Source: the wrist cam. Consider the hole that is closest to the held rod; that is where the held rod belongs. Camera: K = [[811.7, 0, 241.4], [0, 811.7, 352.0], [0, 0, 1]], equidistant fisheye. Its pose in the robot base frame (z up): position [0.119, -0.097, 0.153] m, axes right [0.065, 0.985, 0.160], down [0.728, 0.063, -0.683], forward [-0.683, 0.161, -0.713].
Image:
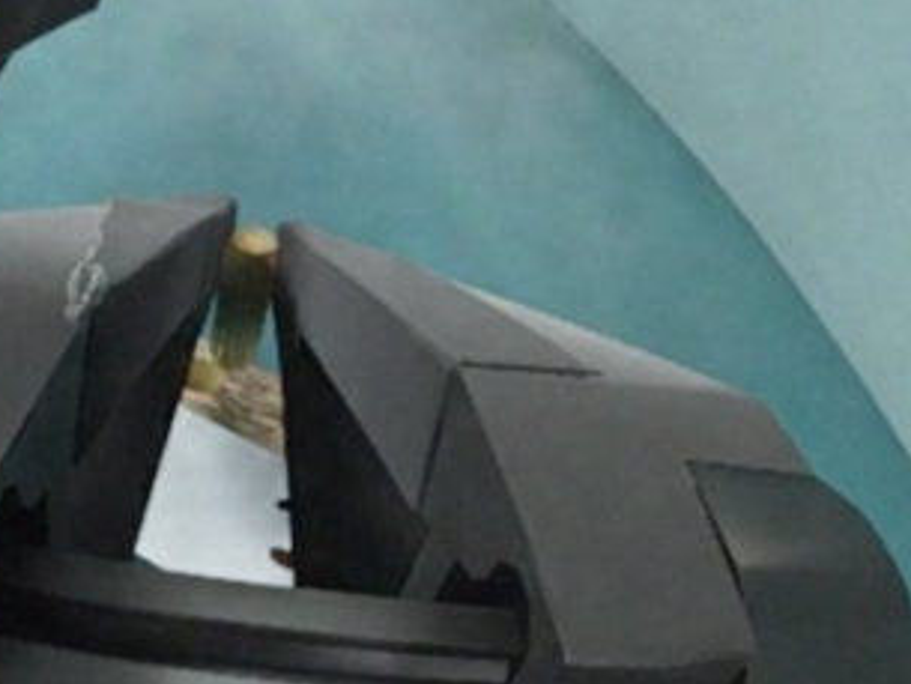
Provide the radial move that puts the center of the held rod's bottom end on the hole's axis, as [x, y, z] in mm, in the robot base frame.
[-2.6, -4.2, 0.0]

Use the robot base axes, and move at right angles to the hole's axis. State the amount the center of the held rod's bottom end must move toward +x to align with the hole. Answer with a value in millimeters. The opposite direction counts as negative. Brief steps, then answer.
Move to the right ≈ -4.6 mm, along [0.19, 0.98, 0.00]
Move away from the viewer ≈ 1.7 mm, along [-0.98, 0.19, 0.00]
x: -4.6 × 0.19 + 1.7 × -0.98 = -2.5 mm
Answer: -2.5

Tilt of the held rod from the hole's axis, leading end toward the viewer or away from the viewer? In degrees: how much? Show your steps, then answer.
If it were straight, the held rod would be seen about 44° from end-on
It's seen about 43° from end-on
Its tail end leans 44 - 43 = 1° toward the viewer, so its leading end points away from the viewer
Answer: Away, 1°

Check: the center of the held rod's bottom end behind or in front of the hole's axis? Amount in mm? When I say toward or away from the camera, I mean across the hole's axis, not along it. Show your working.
Leading end at (231, 359), hole at (198, 374)
Gap along the axis ≈ 6.9 mm
Pushed straight in, it lands at (224, 388)
Its miss has a component of 7.8 px toward the viewer
Scale that way ≈ 4.5 px/mm
Offset = 7.8 / 4.5 = 1.7 mm
Answer: In front, 1.7 mm

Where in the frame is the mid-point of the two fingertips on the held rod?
(255, 233)

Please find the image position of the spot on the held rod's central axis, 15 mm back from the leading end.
(245, 290)

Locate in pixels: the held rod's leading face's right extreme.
(253, 363)

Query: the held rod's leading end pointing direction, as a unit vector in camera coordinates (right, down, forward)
[-0.15, 0.68, 0.72]

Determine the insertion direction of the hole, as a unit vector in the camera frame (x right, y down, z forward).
[-0.16, 0.68, 0.71]

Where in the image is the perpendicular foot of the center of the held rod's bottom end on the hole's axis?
(203, 346)

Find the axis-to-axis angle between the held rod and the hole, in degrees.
1°
